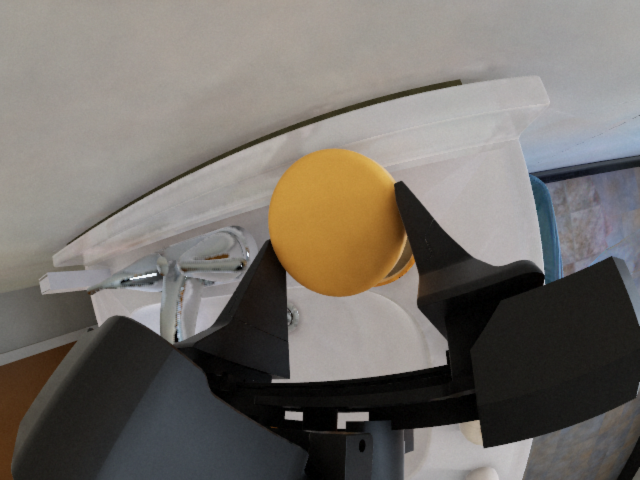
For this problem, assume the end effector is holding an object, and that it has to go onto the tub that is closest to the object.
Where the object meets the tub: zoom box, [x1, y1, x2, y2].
[270, 160, 530, 420]
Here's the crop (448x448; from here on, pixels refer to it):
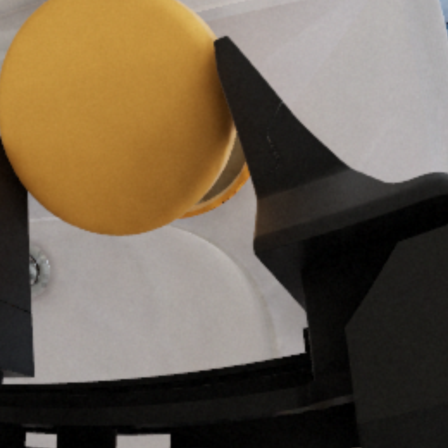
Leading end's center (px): x=116, y=107
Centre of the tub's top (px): x=166, y=128
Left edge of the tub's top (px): x=78, y=126
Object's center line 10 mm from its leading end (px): x=101, y=110
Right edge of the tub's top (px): x=260, y=130
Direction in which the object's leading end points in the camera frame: [0.46, -0.14, 0.88]
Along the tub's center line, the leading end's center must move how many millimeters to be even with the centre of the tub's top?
Unclear when looking along the axis: probably 23 to 41 mm. A look from the side would settle it.
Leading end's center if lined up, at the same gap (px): x=148, y=135
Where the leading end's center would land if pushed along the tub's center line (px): x=139, y=106
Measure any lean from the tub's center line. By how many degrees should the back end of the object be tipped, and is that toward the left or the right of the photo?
9°, toward the right.
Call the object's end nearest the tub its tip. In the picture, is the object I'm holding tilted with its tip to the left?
No
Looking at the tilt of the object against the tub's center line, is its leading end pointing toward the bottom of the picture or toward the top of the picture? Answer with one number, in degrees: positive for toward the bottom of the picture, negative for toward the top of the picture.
-4
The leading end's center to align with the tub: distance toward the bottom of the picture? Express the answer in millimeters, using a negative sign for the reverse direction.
8
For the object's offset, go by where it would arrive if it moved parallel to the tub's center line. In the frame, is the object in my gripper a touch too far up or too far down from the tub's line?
up
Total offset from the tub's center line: 13 mm
